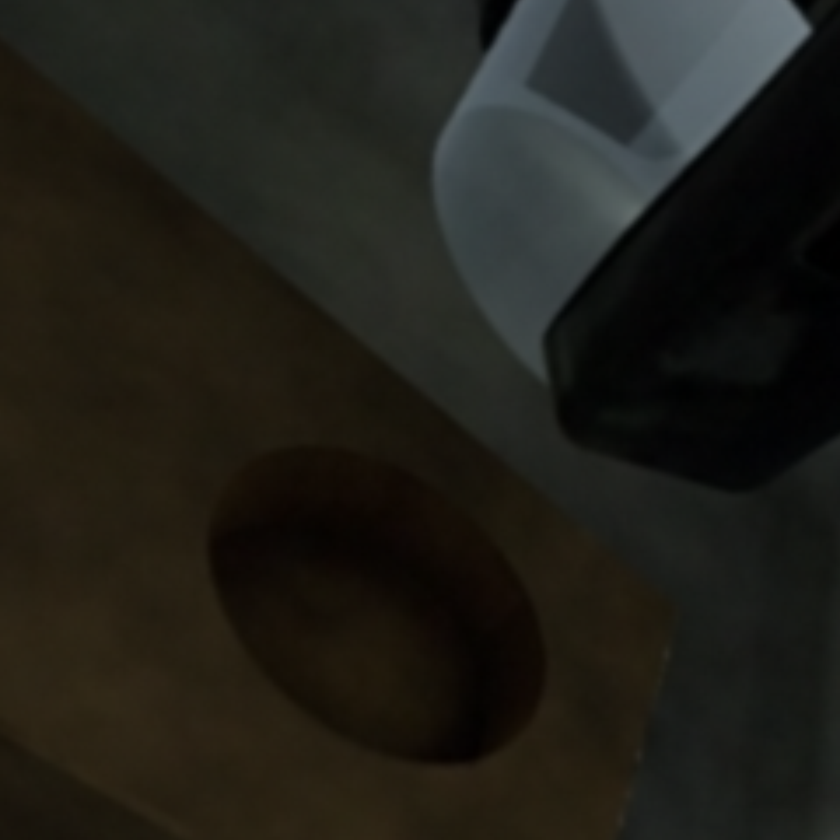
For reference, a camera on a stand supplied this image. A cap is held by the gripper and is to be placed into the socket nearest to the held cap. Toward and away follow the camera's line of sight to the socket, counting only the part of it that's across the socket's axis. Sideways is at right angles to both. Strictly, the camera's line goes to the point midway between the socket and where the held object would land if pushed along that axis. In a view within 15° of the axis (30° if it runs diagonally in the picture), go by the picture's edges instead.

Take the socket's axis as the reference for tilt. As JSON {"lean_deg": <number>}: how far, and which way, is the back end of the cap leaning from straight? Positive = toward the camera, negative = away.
{"lean_deg": 7}

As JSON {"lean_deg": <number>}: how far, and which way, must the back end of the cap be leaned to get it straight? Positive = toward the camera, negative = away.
{"lean_deg": -7}

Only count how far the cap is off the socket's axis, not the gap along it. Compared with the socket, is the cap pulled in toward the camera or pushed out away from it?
Pushed out
